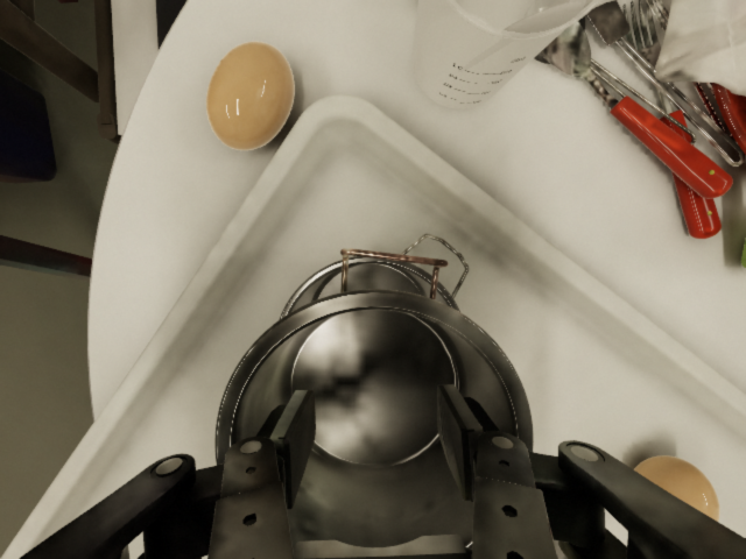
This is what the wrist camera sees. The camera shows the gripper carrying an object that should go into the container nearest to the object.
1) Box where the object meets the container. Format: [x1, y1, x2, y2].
[150, 180, 500, 530]
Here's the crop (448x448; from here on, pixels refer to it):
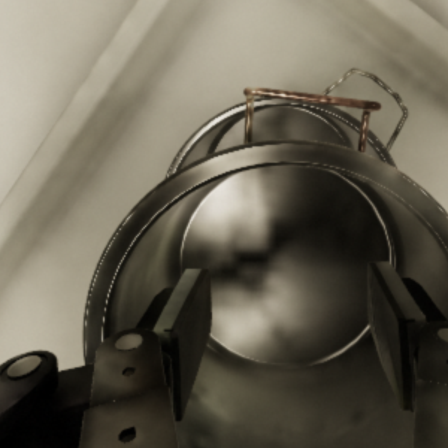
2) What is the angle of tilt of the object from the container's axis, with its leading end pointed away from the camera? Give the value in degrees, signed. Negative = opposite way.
+1
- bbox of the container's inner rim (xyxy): [167, 106, 398, 332]
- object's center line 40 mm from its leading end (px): (288, 331)
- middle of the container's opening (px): (283, 222)
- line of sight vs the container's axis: 19°
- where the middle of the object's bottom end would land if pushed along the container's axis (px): (285, 254)
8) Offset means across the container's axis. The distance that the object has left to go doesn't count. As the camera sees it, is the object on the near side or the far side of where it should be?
the far side
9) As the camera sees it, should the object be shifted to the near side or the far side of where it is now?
the near side
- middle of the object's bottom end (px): (285, 264)
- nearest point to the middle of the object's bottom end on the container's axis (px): (284, 231)
